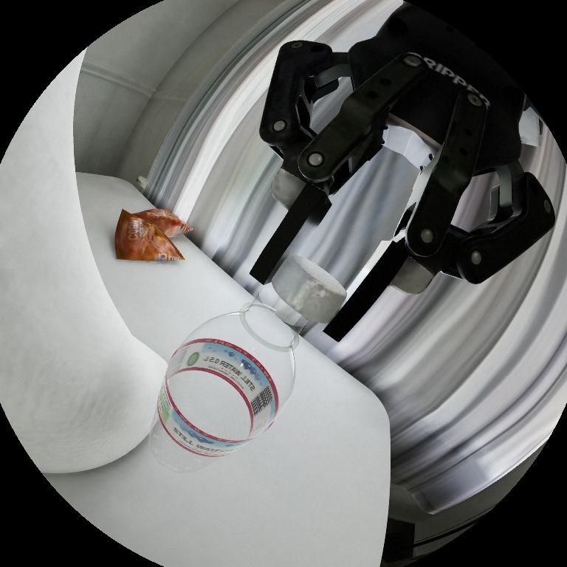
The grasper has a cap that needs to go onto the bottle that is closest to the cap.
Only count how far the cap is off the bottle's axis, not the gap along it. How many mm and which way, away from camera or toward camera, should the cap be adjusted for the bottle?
2.1 mm toward the camera.

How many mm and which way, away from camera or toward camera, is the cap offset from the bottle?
2.1 mm away from the camera.

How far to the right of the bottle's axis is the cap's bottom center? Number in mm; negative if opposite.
+3.9

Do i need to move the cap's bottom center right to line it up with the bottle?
No
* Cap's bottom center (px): [302, 298]
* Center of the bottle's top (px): [284, 305]
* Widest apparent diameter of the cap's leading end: 74 px
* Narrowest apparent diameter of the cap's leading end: 25 px
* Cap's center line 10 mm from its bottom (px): [317, 278]
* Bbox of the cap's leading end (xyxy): [270, 276, 332, 324]
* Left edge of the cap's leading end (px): [272, 277]
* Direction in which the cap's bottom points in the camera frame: [-0.53, 0.79, 0.32]
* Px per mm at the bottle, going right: 2.6
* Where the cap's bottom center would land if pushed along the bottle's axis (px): [293, 310]
